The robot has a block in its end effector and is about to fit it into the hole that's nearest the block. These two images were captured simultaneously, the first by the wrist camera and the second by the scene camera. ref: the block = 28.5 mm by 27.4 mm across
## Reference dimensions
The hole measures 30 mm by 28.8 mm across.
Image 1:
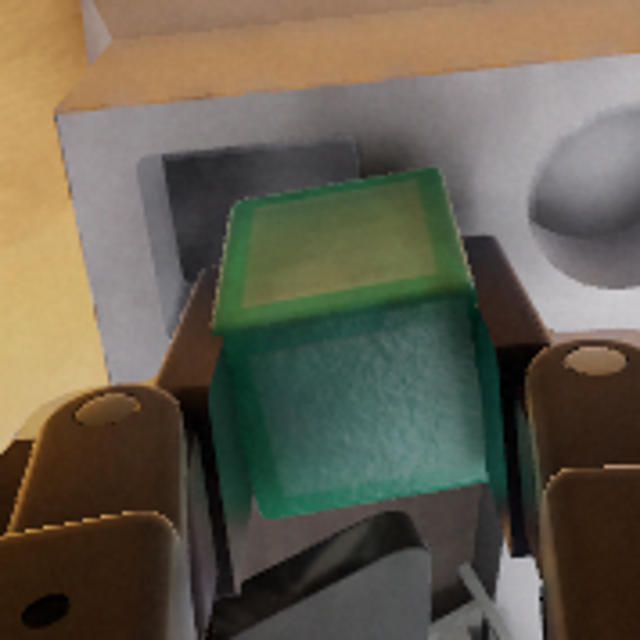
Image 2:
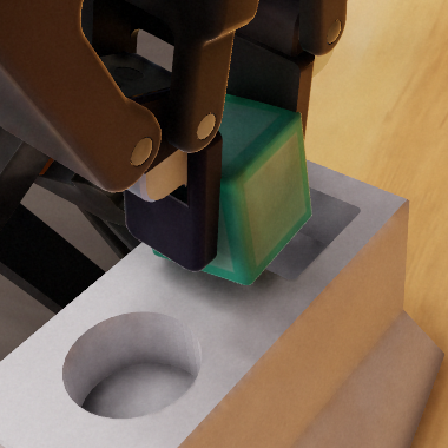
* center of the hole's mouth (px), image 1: (258, 240)
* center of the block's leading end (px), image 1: (352, 266)
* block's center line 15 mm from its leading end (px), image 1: (356, 332)
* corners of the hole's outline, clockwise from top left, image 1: (133, 157), (355, 133), (374, 318), (167, 342)
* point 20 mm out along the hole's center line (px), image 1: (249, 315)
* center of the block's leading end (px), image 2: (234, 235)
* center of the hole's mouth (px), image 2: (279, 222)
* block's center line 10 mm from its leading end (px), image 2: (228, 201)
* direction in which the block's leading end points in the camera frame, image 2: [0.09, 0.79, 0.60]
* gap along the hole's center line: 3 mm
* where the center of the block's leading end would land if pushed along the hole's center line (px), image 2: (235, 246)
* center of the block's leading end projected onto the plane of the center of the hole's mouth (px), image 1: (351, 255)

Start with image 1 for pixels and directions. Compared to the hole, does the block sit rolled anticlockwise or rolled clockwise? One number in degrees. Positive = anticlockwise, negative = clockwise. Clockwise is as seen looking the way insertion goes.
4

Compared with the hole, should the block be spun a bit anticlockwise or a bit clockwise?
clockwise

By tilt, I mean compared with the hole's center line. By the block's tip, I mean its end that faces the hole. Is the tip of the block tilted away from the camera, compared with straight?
No

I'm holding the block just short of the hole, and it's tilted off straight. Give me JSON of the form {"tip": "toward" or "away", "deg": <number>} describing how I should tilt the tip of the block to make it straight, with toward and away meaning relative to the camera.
{"tip": "away", "deg": 5}

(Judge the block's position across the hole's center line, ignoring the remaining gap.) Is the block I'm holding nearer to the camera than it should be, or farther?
It's farther than it should be.

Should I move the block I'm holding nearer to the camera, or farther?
I should move it nearer.

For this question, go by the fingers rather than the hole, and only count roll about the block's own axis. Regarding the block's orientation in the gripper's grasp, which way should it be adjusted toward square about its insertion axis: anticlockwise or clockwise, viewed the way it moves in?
Clockwise

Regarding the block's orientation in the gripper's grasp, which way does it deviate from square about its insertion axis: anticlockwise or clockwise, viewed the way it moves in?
Anticlockwise

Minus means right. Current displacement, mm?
-13 mm

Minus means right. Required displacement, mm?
13 mm

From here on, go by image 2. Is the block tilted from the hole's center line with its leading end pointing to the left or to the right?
right

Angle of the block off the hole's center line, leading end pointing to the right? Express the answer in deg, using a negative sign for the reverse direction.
3
